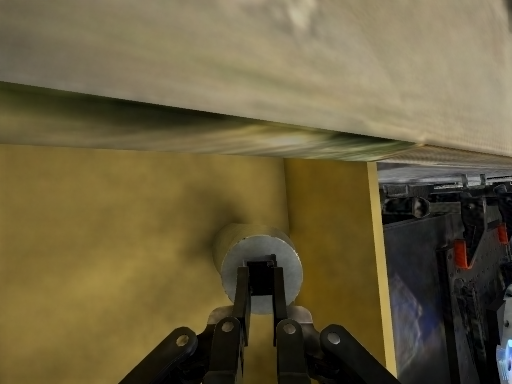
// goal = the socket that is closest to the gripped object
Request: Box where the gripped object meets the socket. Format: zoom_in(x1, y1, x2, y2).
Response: zoom_in(200, 220, 300, 320)
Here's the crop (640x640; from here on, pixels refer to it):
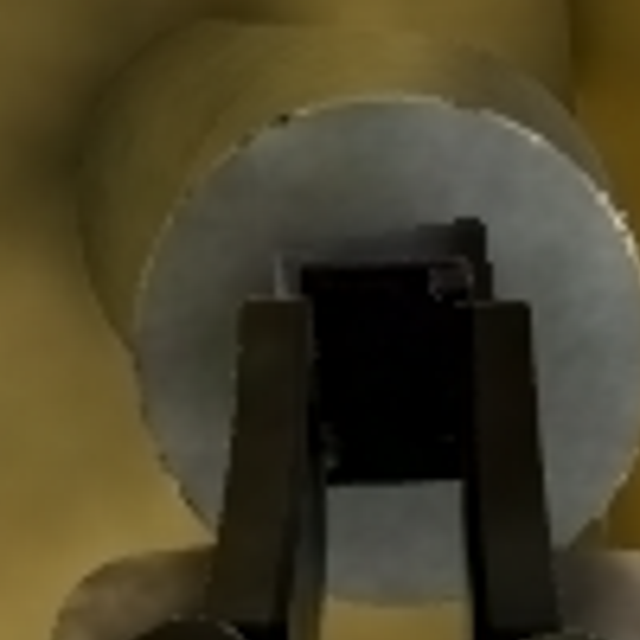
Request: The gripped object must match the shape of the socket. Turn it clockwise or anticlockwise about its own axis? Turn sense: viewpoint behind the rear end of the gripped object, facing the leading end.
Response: Anticlockwise
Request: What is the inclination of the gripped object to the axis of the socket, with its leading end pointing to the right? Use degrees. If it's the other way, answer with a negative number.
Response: -2
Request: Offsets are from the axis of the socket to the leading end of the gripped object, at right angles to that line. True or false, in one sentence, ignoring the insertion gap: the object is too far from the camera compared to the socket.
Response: False, it is not too far from the camera.
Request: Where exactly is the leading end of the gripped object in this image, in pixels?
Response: x=383, y=356
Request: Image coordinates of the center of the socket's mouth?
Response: x=393, y=355
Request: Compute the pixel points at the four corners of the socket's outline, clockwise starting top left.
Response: x=264, y=250, x=482, y=216, x=523, y=460, x=308, y=492
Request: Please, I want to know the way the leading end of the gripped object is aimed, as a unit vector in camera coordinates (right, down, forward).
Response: [0.01, -0.14, 0.99]
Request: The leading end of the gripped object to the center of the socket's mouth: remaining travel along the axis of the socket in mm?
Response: 4 mm
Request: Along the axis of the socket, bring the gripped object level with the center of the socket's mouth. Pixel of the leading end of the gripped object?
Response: x=384, y=340
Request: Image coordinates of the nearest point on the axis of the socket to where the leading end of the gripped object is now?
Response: x=393, y=371
